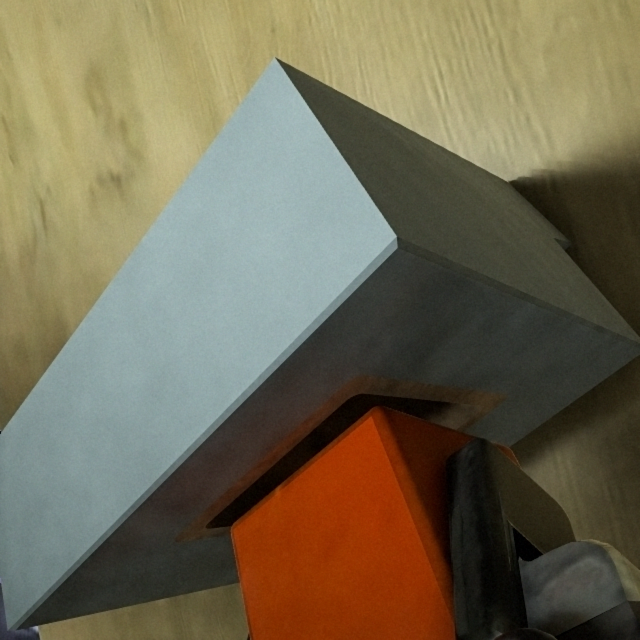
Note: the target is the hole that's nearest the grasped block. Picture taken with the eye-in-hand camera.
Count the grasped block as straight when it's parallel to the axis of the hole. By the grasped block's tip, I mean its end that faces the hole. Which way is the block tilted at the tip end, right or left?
Right
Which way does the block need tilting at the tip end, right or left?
Left
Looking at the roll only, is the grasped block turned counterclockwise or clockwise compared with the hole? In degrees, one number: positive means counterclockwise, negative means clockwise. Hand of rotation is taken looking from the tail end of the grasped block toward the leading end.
-1.2
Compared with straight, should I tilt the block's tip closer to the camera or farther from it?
Closer to the camera.
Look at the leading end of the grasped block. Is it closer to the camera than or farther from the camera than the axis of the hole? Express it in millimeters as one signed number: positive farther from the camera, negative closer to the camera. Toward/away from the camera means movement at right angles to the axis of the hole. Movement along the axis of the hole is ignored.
-2.3
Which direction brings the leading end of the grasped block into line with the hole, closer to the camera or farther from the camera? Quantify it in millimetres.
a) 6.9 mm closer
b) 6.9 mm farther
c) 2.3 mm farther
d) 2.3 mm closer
c
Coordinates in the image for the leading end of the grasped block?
[373, 482]
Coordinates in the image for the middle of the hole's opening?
[351, 464]
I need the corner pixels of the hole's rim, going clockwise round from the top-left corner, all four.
[200, 529], [354, 392], [486, 406], [349, 511]
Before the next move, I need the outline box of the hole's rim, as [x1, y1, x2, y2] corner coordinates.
[200, 392, 486, 529]
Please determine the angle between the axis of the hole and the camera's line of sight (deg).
71.9
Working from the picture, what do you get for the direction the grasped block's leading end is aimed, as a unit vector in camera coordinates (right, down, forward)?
[-0.27, -0.72, 0.65]
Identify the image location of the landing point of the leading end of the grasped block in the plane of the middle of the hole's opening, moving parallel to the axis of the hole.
[360, 455]
